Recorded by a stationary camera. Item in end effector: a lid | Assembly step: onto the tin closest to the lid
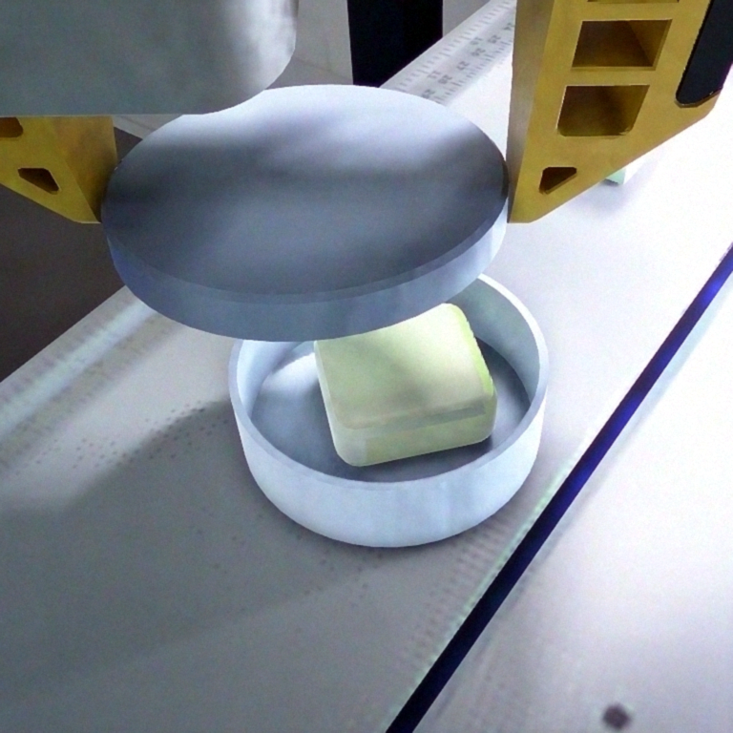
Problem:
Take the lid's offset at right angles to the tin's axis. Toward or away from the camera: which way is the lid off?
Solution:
Away from the camera

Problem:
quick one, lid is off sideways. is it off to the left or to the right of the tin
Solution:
to the left

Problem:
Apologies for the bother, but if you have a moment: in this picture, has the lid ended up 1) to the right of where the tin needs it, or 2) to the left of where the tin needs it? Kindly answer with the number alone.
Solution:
2

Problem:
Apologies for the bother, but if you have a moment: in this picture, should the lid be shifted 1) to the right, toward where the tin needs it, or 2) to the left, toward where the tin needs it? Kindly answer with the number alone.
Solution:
1

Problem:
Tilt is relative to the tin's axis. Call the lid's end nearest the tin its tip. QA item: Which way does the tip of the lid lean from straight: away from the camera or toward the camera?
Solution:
The tip leans 5° toward the camera.
